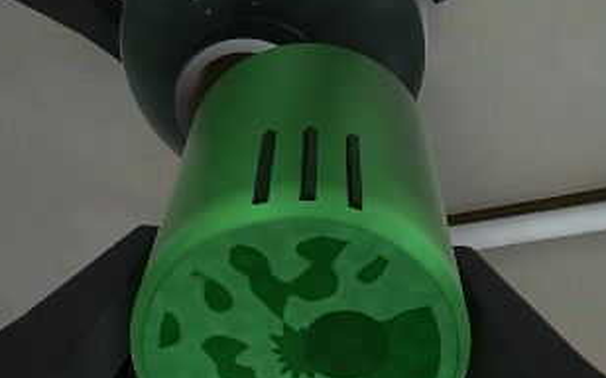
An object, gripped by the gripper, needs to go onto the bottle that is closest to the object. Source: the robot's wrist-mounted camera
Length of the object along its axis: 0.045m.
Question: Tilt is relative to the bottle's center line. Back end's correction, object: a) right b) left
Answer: b

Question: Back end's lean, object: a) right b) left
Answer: a

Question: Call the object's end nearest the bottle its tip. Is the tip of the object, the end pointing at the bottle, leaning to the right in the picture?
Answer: No

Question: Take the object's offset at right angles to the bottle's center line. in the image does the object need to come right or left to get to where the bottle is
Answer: left

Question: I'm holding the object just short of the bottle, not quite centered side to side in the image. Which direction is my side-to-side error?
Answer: Rightward.

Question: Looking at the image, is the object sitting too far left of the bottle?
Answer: No
